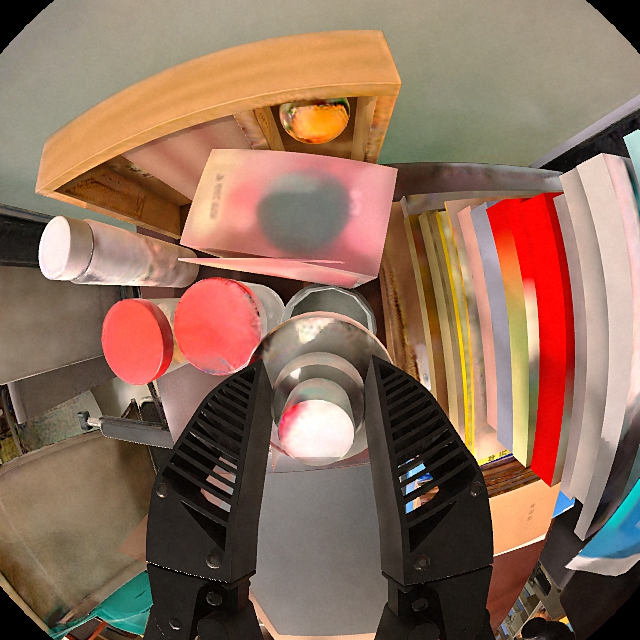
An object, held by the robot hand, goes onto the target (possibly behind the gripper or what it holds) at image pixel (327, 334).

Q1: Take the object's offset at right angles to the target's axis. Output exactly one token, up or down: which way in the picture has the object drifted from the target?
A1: down
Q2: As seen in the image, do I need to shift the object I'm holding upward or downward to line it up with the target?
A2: upward
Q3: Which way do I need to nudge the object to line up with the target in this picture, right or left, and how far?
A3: Right, 2.1 mm
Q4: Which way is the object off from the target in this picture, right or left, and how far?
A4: Left, 2.1 mm
